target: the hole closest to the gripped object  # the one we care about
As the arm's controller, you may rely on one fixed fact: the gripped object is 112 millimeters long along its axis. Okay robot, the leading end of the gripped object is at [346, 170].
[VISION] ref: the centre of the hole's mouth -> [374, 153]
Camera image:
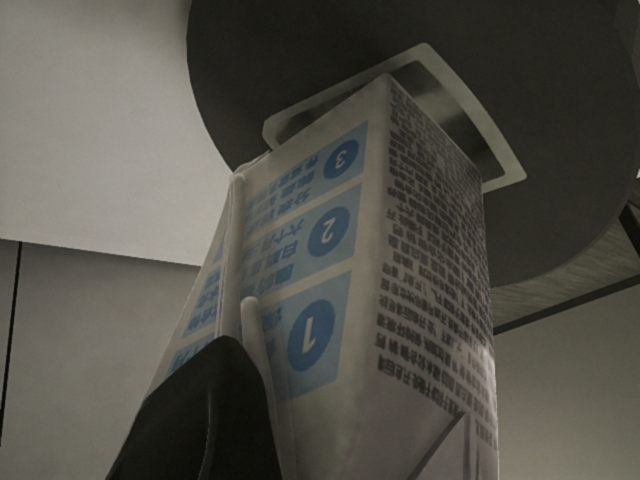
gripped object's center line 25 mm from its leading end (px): [334, 226]
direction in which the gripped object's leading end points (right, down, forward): [0.17, -0.70, 0.69]
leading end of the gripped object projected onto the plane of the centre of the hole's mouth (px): [362, 146]
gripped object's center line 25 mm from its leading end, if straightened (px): [310, 229]
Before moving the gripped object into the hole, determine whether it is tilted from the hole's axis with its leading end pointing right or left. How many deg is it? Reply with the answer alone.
12.4° left
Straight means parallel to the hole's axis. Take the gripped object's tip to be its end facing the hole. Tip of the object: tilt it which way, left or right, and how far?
12.4° to the right
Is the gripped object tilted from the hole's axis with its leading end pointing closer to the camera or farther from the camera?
farther
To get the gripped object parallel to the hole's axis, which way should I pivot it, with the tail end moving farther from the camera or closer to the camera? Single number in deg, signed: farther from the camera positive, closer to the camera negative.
13.3
